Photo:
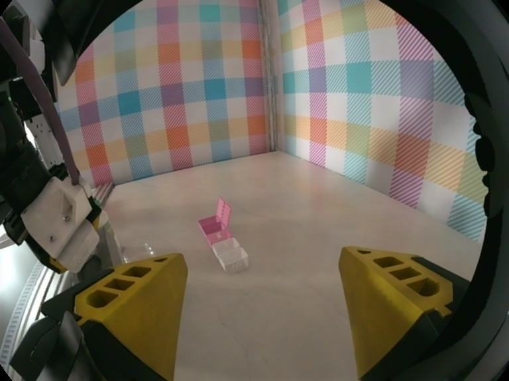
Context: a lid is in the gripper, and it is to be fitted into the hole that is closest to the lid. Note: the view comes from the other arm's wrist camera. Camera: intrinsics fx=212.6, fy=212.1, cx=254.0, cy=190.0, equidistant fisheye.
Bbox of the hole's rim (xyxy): [77, 254, 101, 284]
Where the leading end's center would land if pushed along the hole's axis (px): x=86, y=252
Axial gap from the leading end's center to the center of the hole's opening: 3.1 mm
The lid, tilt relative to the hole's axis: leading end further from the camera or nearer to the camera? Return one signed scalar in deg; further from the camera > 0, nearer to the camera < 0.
0
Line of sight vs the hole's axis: 53 deg
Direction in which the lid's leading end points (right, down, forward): [0.09, 0.73, 0.68]
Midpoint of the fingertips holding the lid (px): x=85, y=250
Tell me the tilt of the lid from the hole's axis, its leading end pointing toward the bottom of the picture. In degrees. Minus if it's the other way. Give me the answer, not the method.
2
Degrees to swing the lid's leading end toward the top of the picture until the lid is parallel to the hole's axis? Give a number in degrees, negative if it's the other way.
2
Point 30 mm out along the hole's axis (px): x=72, y=256
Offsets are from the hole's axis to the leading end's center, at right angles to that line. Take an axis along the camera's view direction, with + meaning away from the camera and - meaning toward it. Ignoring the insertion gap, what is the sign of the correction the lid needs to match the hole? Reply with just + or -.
-
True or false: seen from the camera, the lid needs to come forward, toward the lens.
True
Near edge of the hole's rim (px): x=97, y=276
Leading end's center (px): x=85, y=250
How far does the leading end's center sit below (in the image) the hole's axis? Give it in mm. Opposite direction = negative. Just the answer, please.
-15.9
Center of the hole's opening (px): x=88, y=269
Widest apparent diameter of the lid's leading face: 28 px
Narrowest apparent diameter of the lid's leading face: 17 px
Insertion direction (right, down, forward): [0.11, 0.71, 0.70]
